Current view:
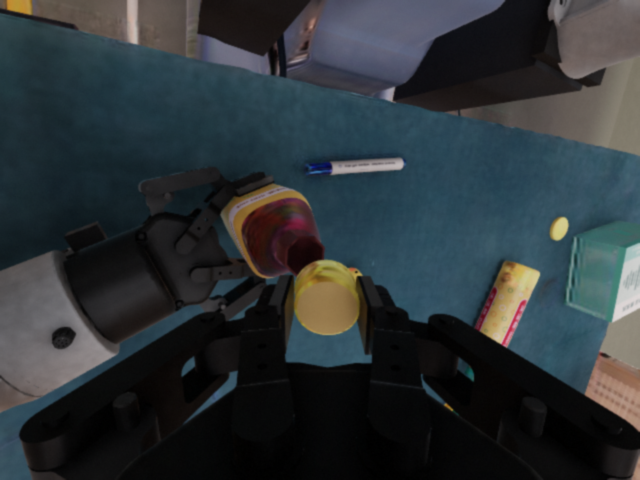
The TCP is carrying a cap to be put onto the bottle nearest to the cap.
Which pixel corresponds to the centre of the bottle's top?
[305, 256]
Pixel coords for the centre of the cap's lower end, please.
[325, 287]
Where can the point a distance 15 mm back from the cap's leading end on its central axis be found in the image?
[325, 300]
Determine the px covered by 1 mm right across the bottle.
1.5
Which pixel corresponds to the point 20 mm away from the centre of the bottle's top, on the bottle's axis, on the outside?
[317, 266]
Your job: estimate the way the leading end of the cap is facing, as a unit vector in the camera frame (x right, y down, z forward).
[0.00, -0.28, 0.96]
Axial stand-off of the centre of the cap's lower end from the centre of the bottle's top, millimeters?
30.4 mm
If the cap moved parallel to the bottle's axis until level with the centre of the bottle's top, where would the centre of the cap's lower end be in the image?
[305, 269]
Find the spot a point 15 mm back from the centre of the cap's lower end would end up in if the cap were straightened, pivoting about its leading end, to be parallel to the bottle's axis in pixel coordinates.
[337, 299]
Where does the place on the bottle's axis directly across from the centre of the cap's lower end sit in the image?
[325, 272]
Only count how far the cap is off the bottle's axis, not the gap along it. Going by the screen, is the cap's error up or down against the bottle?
The error is down on the screen.
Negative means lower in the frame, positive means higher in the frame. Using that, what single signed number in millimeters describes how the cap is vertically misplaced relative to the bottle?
-8.6 mm
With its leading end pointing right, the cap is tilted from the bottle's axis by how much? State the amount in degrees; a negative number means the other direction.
23
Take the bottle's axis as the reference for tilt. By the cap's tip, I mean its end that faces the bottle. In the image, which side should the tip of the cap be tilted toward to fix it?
Left
